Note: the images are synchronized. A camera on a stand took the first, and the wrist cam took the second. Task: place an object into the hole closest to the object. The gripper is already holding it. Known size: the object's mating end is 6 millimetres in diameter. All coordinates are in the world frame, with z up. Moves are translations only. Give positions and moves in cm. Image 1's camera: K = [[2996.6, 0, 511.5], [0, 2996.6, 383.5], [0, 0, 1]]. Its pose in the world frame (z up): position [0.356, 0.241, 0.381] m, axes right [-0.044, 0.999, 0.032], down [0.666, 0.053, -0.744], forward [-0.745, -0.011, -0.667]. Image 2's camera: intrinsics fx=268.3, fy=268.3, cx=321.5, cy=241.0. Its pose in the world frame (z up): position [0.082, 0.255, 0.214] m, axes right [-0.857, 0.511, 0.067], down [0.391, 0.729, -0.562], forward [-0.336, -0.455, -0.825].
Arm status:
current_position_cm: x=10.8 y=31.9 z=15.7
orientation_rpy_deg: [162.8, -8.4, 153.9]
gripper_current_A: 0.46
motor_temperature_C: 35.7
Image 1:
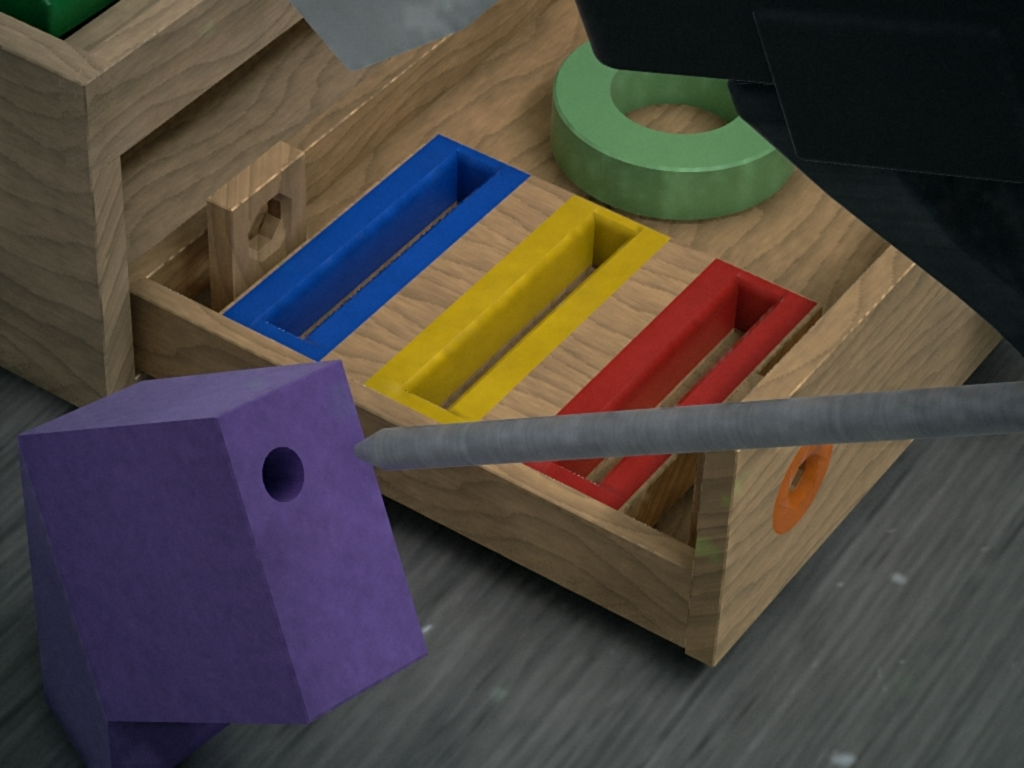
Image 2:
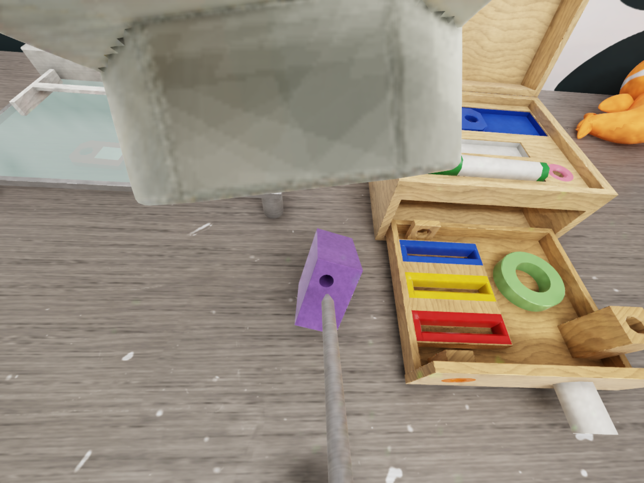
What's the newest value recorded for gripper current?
0.46 A
